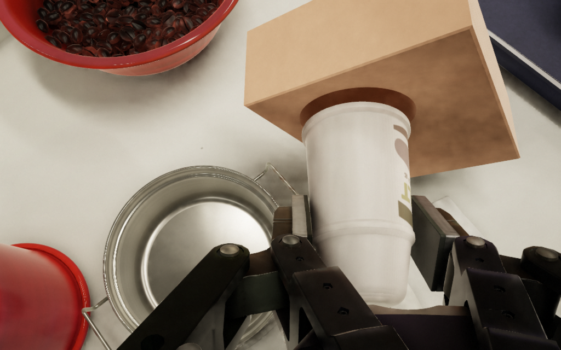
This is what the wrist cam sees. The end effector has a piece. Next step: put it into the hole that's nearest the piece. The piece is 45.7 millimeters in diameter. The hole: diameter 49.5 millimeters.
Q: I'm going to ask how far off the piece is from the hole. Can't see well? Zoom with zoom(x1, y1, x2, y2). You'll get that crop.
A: zoom(150, 20, 480, 350)
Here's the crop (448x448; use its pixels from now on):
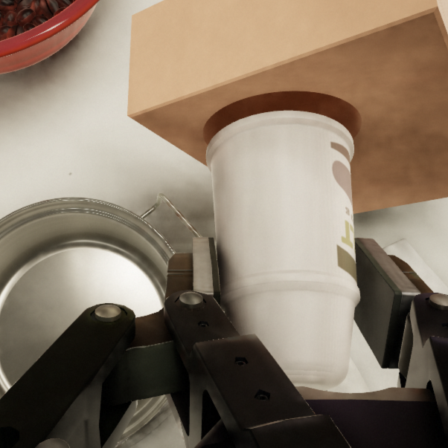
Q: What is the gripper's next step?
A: Swing the piece's tail end 6.4° further from the camera, pivoting on its leading end. Then guide it straight in.
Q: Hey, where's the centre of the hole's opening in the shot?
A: (280, 132)
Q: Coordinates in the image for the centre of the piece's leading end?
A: (278, 152)
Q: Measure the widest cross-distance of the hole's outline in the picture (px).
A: 160 px
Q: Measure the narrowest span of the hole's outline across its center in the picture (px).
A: 71 px
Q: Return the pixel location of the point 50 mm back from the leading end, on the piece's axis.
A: (287, 306)
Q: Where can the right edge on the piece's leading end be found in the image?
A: (353, 146)
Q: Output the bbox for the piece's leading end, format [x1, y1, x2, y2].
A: [206, 109, 352, 186]
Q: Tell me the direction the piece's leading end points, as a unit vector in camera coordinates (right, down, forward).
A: [0.03, -0.90, 0.43]
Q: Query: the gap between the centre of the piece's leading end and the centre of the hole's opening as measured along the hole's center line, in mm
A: 6.5 mm
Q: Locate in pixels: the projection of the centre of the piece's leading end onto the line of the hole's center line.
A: (281, 150)
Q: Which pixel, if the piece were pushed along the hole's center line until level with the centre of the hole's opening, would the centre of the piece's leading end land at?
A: (277, 133)
